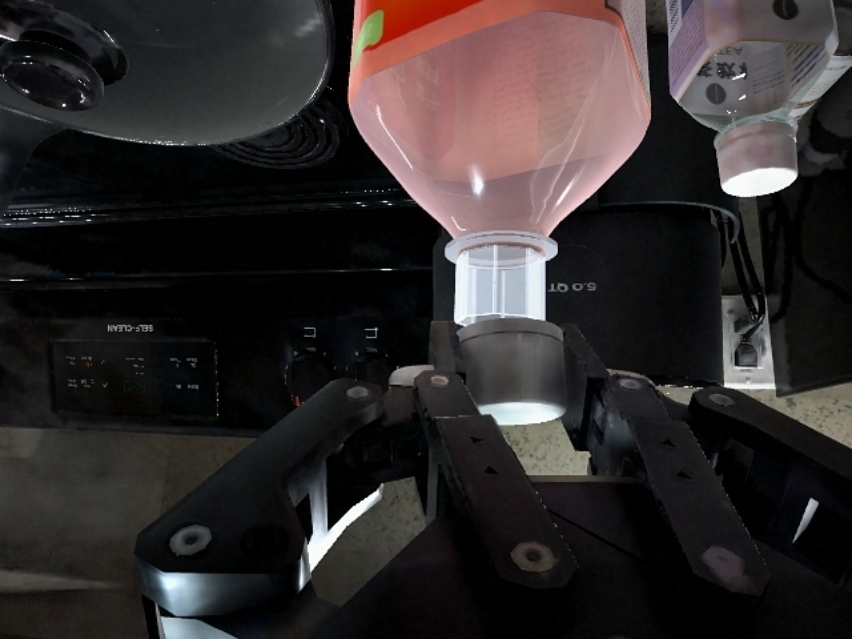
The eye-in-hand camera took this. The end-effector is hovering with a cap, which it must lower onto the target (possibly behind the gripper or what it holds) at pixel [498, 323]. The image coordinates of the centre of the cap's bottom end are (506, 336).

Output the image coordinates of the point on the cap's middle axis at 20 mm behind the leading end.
(511, 402)
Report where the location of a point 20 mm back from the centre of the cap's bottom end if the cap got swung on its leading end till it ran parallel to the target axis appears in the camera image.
(506, 404)
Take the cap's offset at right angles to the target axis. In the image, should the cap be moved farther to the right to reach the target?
No
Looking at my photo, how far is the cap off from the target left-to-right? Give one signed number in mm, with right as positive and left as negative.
+2 mm
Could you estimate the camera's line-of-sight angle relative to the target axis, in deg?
78.2°
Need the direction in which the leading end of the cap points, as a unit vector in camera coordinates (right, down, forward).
[0.00, -0.92, 0.39]
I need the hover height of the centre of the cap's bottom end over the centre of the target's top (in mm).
4 mm
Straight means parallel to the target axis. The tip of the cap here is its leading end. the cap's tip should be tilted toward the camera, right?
yes
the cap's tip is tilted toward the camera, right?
no
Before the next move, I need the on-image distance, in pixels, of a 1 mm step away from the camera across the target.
0.7
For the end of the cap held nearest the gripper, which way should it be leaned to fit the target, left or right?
left
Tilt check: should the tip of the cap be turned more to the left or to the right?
right
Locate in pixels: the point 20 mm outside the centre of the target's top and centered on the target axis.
(497, 390)
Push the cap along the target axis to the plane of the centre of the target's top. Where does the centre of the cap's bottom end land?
(506, 323)
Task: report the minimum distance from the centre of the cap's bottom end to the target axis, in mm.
2 mm
